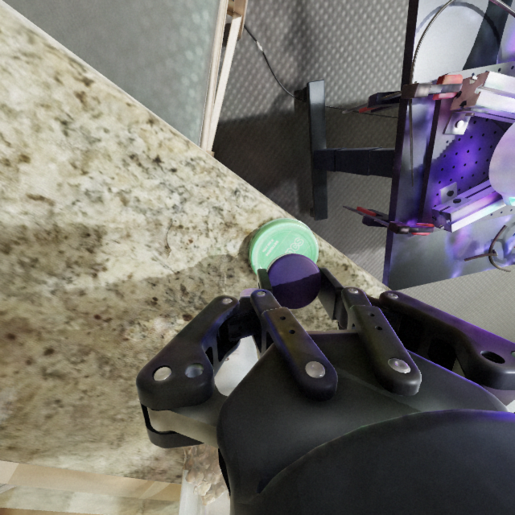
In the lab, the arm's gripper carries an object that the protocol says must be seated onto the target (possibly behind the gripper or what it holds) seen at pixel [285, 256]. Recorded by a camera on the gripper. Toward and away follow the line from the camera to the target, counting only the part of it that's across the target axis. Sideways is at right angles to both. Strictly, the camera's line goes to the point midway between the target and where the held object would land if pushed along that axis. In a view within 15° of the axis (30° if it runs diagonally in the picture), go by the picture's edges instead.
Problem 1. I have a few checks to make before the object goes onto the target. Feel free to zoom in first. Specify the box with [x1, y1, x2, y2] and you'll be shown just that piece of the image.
[150, 170, 330, 350]
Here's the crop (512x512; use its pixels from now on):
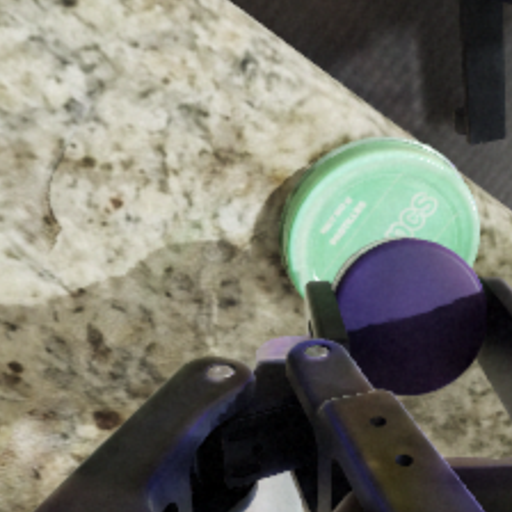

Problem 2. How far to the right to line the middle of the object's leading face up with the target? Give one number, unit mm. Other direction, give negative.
5.9

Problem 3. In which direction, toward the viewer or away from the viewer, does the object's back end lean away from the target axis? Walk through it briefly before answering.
If it were straight, the object would be seen about 35° from end-on
It's seen about 14° from end-on
Its back end leans 35 - 14 = 21° toward the viewer, so its leading end points away from the viewer
Final answer: Toward

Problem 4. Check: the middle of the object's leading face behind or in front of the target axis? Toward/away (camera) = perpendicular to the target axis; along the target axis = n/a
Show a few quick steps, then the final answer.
Leading end at (399, 310), target at (385, 247)
Gap along the axis ≈ 51.6 mm
Pushed straight on, it lands at (358, 234)
Its miss has a component of 25.0 px toward the viewer
Scale that way ≈ 2.55 px/mm
Offset = 25.0 / 2.55 = 9.8 mm
Final answer: In front

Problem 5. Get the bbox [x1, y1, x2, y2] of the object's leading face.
[326, 236, 472, 382]

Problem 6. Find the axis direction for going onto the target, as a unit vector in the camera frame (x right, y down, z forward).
[-0.14, -0.42, 0.90]

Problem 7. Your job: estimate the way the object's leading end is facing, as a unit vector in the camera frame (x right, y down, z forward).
[-0.05, -0.06, 1.00]
